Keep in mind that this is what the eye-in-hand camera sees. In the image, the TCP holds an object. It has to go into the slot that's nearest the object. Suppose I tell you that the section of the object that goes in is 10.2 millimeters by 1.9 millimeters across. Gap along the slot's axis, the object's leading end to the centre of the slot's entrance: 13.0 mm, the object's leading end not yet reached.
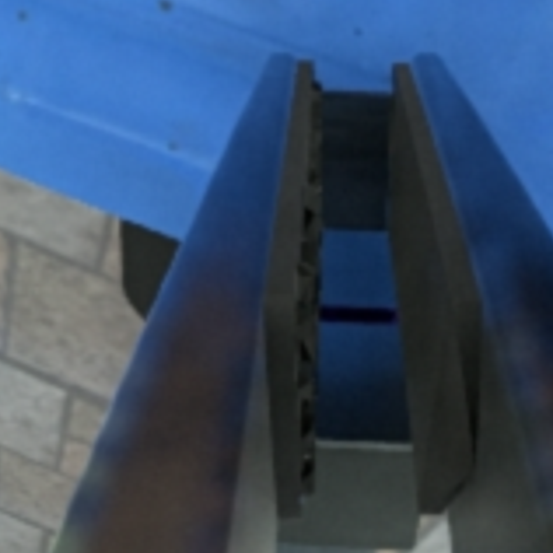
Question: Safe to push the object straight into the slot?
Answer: Not yet. Shift the object 0.7 mm right and 2.1 mm closer to the camera. Then guide it straight in.
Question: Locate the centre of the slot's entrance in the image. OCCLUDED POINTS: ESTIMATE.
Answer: (355, 314)
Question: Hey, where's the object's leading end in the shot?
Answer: (353, 230)
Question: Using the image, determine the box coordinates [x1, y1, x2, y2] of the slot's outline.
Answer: [314, 306, 395, 323]
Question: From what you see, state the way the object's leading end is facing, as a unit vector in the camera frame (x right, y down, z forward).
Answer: [0.01, 0.90, 0.44]
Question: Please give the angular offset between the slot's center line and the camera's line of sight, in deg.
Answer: 50°
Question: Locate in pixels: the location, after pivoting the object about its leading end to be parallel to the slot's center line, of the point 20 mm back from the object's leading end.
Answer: (355, 92)
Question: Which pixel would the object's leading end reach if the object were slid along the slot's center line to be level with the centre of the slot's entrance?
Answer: (351, 305)
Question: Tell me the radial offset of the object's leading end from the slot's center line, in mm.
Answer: 2.2 mm
